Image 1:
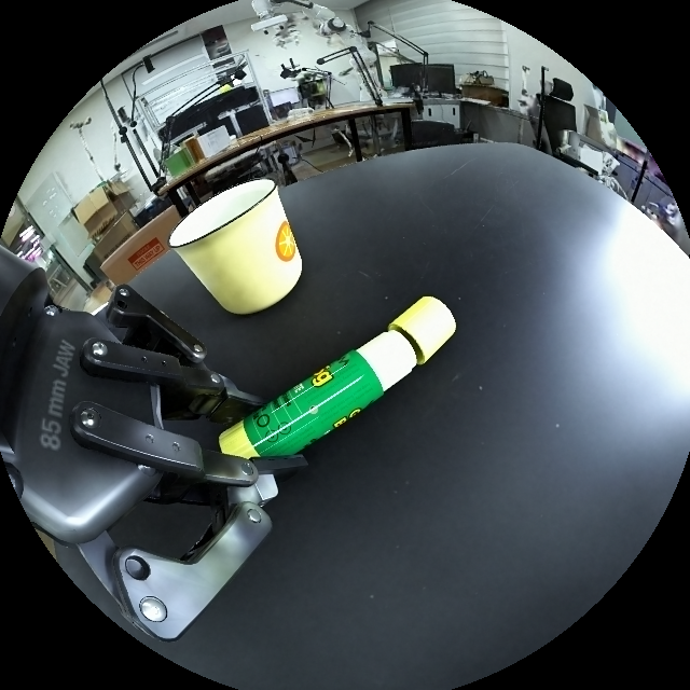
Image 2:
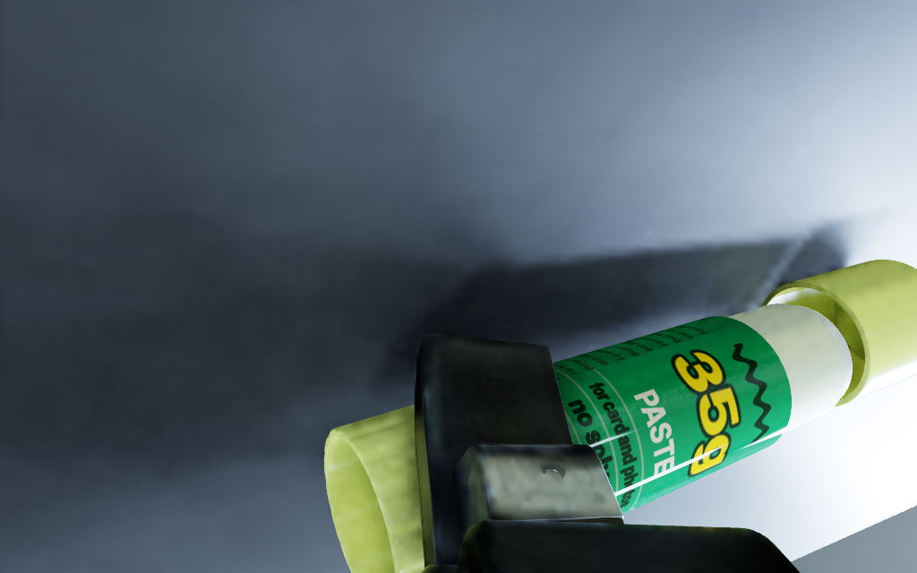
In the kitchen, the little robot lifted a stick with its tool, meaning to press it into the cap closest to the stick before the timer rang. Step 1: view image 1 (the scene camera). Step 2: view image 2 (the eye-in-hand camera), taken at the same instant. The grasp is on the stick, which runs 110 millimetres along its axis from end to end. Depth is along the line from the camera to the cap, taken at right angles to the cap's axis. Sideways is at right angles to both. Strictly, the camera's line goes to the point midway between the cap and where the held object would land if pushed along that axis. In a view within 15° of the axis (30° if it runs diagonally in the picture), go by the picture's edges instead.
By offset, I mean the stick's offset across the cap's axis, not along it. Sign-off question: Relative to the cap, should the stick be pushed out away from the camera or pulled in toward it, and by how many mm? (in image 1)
Out away from the camera, 1.9 mm

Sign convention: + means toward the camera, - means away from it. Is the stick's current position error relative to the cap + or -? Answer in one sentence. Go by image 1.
The error is +.

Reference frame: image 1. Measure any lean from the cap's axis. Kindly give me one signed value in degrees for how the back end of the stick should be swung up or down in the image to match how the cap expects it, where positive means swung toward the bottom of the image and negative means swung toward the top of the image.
+6°
